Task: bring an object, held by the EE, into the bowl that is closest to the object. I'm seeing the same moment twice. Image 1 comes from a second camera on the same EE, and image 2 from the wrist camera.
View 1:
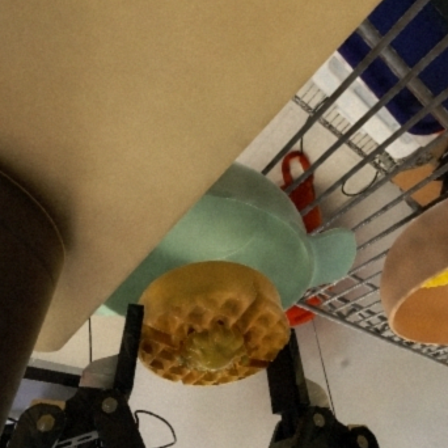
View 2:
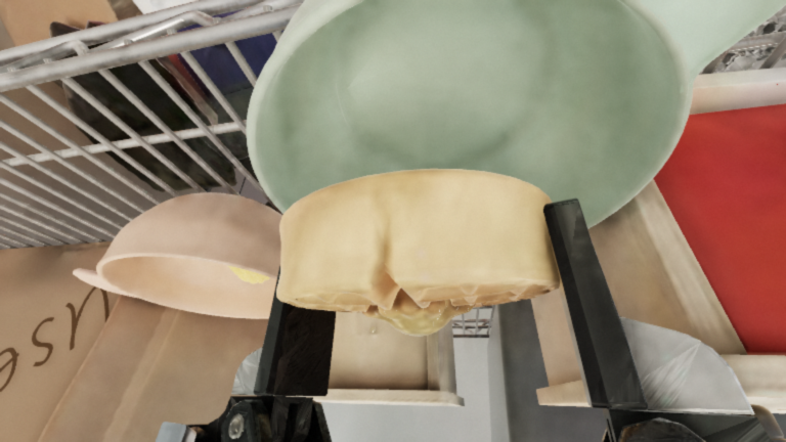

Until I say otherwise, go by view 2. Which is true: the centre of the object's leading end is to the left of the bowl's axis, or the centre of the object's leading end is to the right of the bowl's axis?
left
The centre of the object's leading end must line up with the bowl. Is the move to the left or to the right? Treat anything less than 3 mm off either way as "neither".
right
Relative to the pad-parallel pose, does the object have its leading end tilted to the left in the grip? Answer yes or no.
no
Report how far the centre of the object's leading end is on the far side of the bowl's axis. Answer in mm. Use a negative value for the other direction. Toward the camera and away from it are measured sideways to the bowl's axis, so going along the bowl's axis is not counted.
-2
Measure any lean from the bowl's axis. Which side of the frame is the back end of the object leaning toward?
Right
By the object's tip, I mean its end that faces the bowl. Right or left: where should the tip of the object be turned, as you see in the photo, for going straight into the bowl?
right
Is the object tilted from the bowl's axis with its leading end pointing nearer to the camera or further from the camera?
nearer
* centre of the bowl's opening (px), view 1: (195, 284)
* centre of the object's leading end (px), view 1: (208, 313)
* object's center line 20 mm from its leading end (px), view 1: (213, 345)
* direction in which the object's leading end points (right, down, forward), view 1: [-0.09, -0.66, 0.75]
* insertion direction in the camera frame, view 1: [0.02, -0.81, 0.59]
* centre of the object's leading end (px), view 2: (412, 223)
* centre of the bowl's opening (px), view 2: (445, 190)
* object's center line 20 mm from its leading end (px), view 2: (417, 292)
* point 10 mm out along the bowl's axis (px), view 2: (447, 217)
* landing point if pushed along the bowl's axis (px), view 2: (412, 189)
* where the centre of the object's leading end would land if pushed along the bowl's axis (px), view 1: (209, 292)
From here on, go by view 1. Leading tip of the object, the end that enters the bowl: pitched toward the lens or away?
Away
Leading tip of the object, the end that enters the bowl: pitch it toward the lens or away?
Toward the lens
